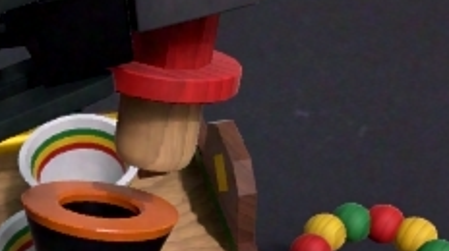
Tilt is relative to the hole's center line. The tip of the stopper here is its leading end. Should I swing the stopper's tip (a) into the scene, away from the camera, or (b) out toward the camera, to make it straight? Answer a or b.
b
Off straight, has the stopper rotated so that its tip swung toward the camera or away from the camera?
Away from the camera
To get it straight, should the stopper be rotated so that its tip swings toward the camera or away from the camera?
Toward the camera
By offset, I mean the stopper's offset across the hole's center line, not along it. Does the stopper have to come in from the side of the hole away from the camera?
Yes
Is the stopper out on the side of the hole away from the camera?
Yes
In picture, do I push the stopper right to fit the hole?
No
